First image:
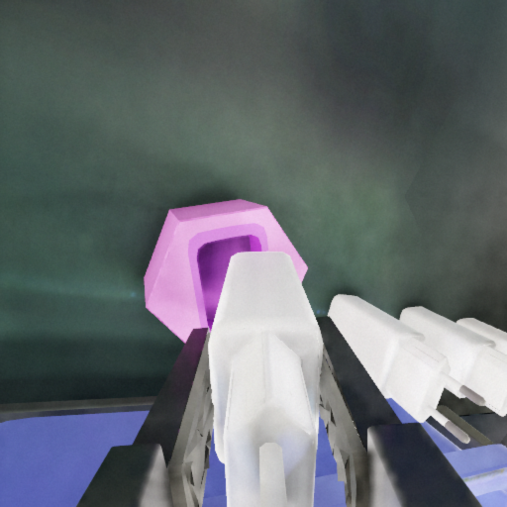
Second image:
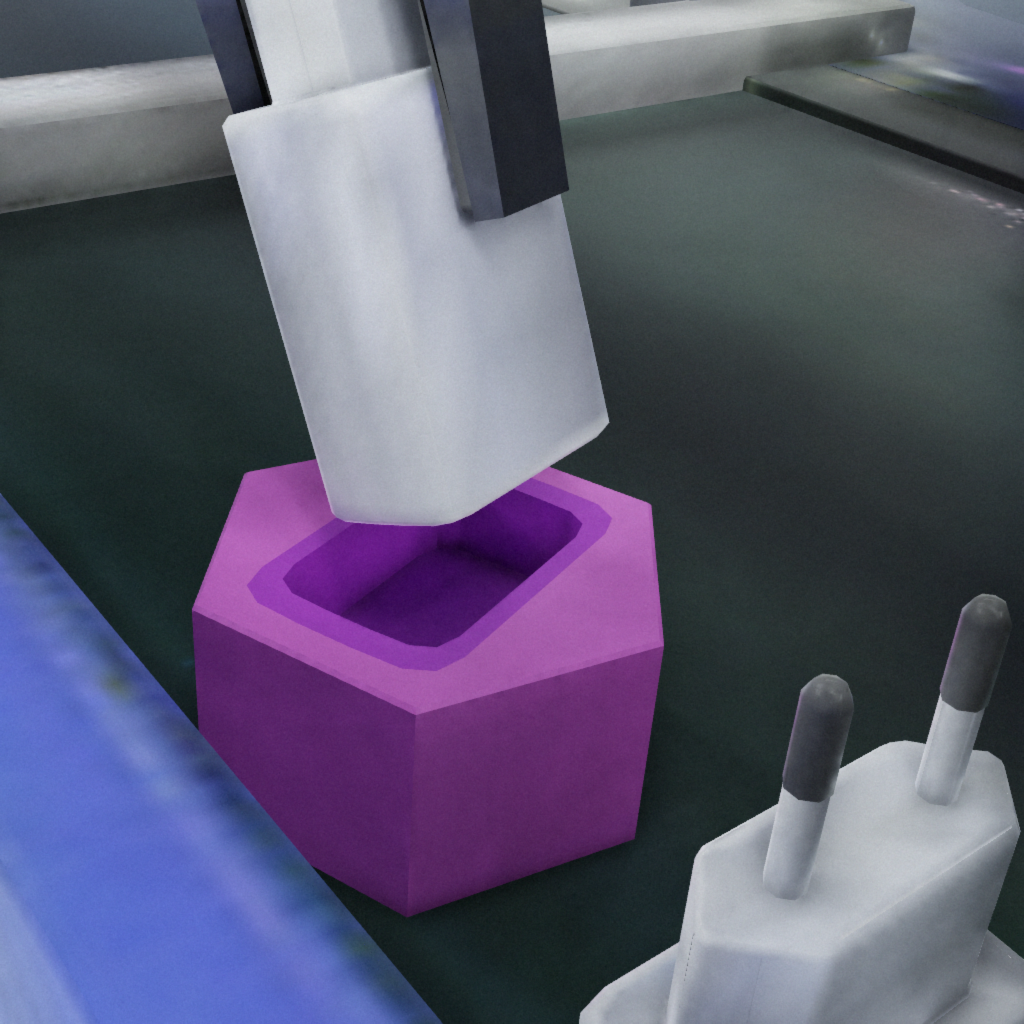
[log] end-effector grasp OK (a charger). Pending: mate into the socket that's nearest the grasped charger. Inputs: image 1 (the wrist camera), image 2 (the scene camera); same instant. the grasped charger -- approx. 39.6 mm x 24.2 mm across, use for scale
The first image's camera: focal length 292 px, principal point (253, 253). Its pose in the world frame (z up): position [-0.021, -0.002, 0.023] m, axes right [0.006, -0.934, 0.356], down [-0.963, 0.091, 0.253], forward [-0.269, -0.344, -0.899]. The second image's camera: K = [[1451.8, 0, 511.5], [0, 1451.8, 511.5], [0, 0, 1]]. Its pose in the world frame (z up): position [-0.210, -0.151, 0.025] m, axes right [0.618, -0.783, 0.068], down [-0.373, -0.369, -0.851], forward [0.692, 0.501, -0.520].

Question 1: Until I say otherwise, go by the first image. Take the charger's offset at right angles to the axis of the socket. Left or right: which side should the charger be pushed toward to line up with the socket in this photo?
left

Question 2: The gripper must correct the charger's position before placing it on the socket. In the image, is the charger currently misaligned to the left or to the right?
To the right

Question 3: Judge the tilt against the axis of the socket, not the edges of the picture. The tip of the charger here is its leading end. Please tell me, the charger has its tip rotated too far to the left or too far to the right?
Too far to the right.

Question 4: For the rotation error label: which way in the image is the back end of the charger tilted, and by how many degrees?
Left, 21°

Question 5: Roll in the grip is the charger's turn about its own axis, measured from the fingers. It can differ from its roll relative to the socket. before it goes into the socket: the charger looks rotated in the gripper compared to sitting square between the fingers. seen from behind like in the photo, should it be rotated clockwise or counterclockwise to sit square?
counterclockwise

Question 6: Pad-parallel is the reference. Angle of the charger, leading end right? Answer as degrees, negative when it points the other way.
0

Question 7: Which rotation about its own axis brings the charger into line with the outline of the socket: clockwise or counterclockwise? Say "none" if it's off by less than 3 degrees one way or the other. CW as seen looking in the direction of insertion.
Counterclockwise

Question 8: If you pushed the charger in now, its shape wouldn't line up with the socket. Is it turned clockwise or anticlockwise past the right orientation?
It's turned clockwise past it.

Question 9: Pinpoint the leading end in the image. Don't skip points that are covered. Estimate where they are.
(260, 298)

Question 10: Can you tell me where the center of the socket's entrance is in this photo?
(234, 286)

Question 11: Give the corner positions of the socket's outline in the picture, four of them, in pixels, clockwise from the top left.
(194, 244), (260, 232), (268, 321), (210, 338)

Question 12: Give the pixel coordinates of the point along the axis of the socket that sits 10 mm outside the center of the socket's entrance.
(241, 294)

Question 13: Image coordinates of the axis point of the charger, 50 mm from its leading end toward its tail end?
(265, 388)

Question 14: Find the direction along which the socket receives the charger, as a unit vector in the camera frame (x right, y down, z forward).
[-0.36, -0.25, 0.90]

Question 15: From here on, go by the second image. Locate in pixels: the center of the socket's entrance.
(439, 550)

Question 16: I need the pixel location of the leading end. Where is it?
(475, 473)

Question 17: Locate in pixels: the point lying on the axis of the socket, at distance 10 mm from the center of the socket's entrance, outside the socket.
(441, 492)

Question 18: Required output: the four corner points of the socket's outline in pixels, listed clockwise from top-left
(266, 583), (442, 462), (595, 519), (434, 658)

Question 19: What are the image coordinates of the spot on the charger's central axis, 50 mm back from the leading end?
(386, 113)

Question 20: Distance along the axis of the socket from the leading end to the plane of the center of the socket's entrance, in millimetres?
15.7 mm

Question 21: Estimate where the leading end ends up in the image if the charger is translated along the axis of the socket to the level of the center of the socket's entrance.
(470, 566)

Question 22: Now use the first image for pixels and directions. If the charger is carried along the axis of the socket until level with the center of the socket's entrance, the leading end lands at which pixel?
(247, 284)

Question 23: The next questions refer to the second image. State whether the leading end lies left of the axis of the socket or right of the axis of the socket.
Right

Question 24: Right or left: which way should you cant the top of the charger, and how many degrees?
Right, 17 degrees

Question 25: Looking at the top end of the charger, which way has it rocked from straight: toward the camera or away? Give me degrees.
Away from the camera, 13°

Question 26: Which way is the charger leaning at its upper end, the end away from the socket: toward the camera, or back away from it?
Back away from it
